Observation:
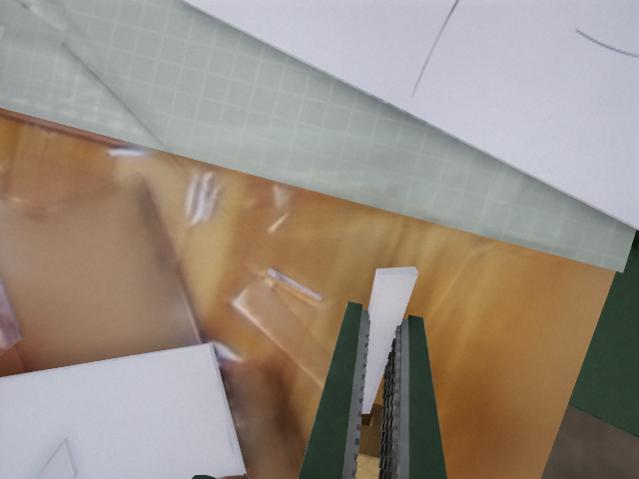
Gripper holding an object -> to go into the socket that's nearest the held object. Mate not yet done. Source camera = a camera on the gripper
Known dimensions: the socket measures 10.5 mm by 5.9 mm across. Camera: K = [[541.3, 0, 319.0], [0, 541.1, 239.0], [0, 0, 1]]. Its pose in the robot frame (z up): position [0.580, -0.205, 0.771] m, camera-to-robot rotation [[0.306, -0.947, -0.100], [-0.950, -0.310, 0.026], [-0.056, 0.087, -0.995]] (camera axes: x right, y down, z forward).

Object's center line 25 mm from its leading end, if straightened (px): (375, 352)
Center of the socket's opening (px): (357, 416)
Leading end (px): (359, 410)
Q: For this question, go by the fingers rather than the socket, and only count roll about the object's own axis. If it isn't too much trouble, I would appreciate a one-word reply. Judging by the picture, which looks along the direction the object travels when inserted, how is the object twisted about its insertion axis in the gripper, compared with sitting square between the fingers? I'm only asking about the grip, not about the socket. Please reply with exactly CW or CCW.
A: CCW
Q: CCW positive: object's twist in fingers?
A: +14°
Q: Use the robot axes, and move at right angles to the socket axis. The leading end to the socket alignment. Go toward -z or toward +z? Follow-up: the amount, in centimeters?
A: 0.23 cm +z
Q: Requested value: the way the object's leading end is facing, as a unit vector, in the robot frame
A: [-0.93, -0.11, -0.35]
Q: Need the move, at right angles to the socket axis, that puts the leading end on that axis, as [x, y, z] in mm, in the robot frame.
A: [-0.9, 0.3, 2.3]
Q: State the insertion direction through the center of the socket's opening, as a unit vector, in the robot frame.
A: [-0.93, -0.09, -0.36]
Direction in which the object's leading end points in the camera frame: [-0.16, 0.88, 0.44]
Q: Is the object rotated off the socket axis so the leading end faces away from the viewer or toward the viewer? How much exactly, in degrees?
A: 0°
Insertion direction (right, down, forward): [-0.18, 0.88, 0.45]
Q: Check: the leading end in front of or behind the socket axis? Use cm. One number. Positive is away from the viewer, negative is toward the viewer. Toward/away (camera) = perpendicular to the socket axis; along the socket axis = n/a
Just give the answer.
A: 0.25
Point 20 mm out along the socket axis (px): (370, 371)
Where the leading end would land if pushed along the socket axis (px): (358, 411)
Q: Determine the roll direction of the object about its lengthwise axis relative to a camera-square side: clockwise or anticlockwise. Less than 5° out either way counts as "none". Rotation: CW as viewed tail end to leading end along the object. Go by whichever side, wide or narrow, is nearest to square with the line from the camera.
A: Anticlockwise
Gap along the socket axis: 0.08 cm
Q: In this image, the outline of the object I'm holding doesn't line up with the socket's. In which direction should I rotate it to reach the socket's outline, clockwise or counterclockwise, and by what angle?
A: Clockwise, 14°.
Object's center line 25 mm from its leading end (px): (374, 352)
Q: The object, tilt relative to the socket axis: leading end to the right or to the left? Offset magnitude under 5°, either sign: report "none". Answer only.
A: none
